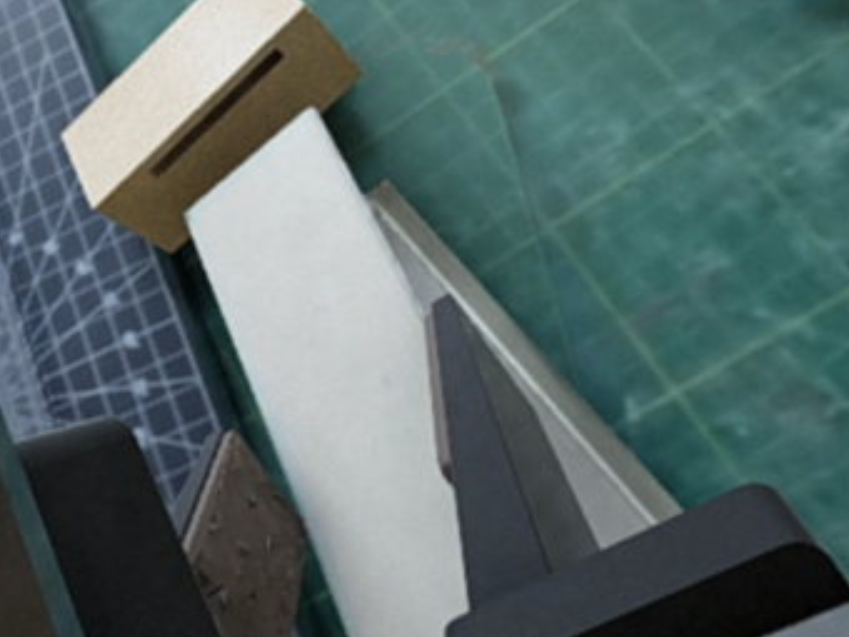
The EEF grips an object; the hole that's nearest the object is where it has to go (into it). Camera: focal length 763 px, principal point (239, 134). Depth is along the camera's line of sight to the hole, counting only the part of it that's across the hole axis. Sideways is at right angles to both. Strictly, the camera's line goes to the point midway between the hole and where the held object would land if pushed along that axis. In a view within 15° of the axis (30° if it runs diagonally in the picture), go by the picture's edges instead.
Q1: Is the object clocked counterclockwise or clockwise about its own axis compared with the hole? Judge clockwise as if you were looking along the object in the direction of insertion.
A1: Counterclockwise

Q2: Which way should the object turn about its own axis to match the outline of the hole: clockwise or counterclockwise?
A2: Clockwise

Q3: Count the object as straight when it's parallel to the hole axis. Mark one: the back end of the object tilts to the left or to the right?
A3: left

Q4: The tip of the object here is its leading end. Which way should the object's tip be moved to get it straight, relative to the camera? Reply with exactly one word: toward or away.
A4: away

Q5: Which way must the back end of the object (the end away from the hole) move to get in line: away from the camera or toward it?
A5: Toward it

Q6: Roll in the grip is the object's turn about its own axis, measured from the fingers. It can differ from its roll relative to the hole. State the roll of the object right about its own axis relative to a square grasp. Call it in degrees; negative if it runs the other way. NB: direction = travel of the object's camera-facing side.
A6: -11

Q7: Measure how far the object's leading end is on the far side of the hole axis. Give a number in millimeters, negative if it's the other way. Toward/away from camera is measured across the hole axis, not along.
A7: +3.2

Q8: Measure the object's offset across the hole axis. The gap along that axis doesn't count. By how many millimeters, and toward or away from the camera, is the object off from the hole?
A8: 3.2 mm away from the camera.

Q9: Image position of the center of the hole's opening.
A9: (215, 114)

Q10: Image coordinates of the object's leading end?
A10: (245, 161)

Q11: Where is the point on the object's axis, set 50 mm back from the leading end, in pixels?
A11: (336, 359)

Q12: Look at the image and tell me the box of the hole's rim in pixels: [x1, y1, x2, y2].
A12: [147, 47, 285, 178]

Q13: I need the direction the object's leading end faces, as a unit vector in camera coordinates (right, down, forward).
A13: [-0.35, -0.75, 0.56]

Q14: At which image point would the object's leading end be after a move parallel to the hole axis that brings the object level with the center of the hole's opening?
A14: (218, 123)

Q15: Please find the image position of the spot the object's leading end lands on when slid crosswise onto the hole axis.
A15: (242, 152)
